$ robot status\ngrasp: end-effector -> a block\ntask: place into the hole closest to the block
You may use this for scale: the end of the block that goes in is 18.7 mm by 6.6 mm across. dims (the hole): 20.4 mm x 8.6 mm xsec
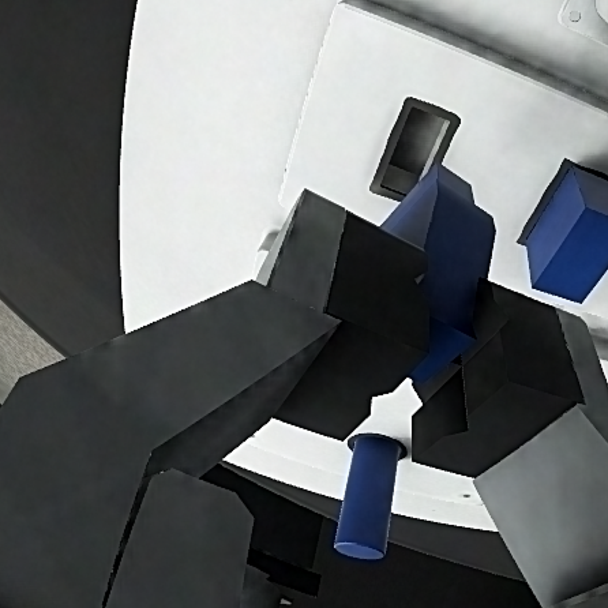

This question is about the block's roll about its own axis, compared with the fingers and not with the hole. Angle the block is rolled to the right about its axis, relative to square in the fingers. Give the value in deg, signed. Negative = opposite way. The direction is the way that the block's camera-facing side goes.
6.7
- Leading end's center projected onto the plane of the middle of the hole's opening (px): x=431, y=136
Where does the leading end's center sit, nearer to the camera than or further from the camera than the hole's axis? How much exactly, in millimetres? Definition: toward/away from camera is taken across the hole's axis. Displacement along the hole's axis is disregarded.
Nearer, 5 mm
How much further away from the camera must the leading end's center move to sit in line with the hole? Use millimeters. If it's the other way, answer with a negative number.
5
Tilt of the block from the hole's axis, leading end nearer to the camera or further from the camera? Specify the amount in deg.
Further, 2.2°
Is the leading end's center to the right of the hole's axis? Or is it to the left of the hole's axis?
Right
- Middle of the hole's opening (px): x=413, y=155
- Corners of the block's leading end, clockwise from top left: x=437, y=161, x=471, y=185, x=397, y=264, x=364, y=244
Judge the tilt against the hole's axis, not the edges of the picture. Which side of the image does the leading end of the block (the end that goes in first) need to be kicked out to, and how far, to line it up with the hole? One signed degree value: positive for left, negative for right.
-5.7°
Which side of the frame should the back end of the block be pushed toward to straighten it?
Left
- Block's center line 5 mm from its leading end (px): x=416, y=234
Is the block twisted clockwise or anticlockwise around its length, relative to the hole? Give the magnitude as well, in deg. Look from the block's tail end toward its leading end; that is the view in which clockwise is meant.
Clockwise, 16.9°
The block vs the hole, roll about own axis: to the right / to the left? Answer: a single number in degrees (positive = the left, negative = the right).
-16.9
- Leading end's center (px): x=416, y=216
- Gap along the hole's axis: 29 mm
